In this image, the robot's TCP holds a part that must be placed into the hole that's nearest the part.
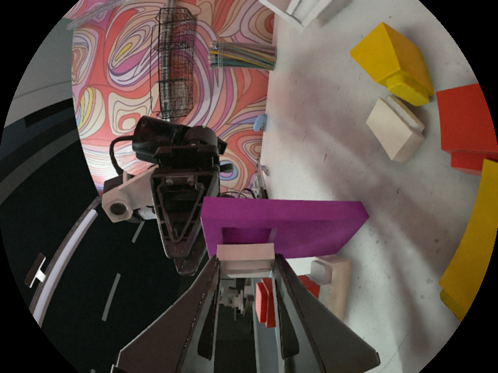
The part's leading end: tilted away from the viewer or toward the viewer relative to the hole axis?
toward
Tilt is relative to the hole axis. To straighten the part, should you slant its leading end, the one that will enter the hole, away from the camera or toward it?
away
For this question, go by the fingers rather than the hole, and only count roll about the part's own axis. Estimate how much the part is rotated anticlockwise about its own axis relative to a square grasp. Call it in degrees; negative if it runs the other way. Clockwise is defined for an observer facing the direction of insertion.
6
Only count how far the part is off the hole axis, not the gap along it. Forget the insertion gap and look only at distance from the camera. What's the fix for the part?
Move it toward the camera.
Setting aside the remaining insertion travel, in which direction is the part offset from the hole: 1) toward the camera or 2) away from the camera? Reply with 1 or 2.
2
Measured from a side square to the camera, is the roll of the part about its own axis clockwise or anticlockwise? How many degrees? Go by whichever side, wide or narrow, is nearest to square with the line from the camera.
4° anticlockwise
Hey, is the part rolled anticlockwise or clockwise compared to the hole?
anticlockwise
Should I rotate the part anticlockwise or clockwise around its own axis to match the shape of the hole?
clockwise
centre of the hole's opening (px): (247, 242)
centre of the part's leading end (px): (247, 252)
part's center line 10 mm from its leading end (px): (247, 267)
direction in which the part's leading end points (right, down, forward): [-0.01, -0.77, 0.64]
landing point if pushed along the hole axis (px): (247, 244)
